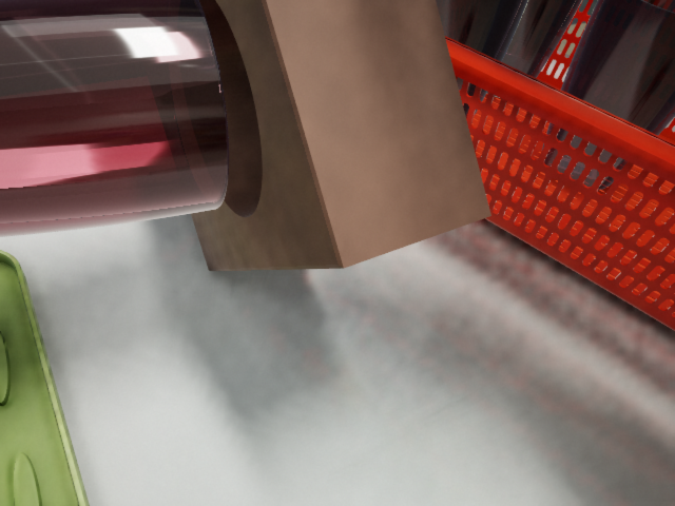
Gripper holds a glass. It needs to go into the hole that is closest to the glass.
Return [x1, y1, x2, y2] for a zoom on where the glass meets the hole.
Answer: [0, 0, 420, 420]
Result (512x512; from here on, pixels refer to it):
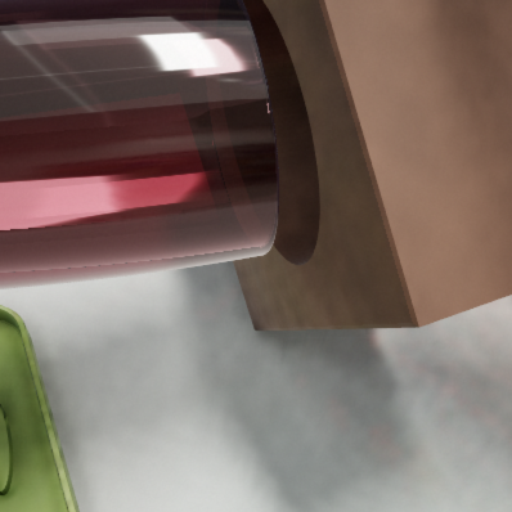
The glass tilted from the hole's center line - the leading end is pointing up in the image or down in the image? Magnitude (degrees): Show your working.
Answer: Leading end at (236, 123)
50 mm back along its center line: (38, 140)
If it were straight, that would be at (43, 156)
The difference has a component of 16.9 px up in the image
At about 4.26 px/mm, that's 16.9 / 4.26 = 4.0 mm
Its rear end leans asin(4.0 / 50) = 5° that way, so its leading end points down in the image
So: 5 deg down
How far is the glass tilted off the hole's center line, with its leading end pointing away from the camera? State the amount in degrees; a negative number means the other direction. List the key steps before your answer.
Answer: If it were straight, the glass would be seen about 76° from end-on
It's seen about 77° from end-on
Its rear end leans 77 - 76 = 1° farther from the camera, so its leading end points closer to the camera
So: -1
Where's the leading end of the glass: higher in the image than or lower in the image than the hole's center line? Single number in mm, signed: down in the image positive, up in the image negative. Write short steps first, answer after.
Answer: Leading end at (236, 123), hole at (263, 133)
Gap along the axis ≈ 6.1 mm
Pushed straight in, it lands at (257, 119)
Its miss has a component of 14.5 px up in the image
Scale that way ≈ 3.65 px/mm
Offset = 14.5 / 3.65 = 4.0 mm
So: -4.0
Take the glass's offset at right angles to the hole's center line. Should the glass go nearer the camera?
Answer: Yes
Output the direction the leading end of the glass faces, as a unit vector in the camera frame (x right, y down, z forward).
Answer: [0.88, -0.21, 0.43]
